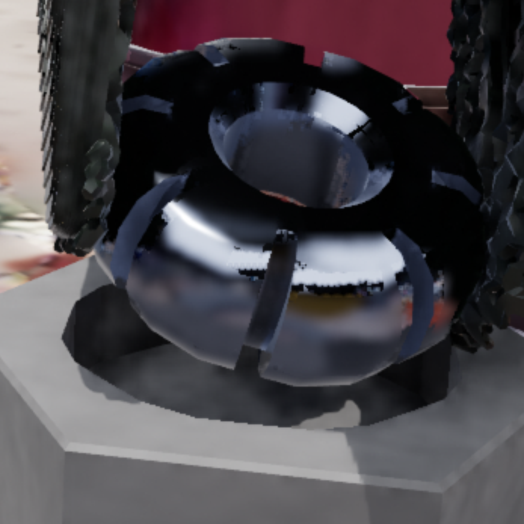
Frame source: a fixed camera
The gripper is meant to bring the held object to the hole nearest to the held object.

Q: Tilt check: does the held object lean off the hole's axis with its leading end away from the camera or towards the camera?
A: away

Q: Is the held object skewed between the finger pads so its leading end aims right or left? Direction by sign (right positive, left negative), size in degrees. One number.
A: 0

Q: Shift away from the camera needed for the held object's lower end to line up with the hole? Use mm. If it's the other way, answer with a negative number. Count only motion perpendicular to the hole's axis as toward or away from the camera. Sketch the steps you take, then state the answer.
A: Leading end at (264, 253), hole at (258, 337)
Gap along the axis ≈ 9.3 mm
Pushed straight in, it lands at (259, 337)
Its miss has a component of 0.2 px away from the camera
Scale that way ≈ 3.78 px/mm
Offset = 0.2 / 3.78 = 0.1 mm
Final answer: -0.1

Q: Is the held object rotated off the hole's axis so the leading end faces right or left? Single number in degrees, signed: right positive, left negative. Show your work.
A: Leading end at (264, 253)
10 mm back along its center line: (287, 183)
If it were straight, that would be at (270, 160)
The difference has a component of 18.1 px right
At about 10.14 px/mm, that's 18.1 / 10.14 = 1.8 mm
Its tail end leans asin(1.8 / 10) = 10° that way, so its leading end points left
Final answer: -10
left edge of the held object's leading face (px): (91, 215)
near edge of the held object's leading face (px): (240, 386)
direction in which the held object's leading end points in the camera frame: [-0.13, 0.79, 0.60]
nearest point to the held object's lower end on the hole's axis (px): (263, 253)
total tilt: 26°
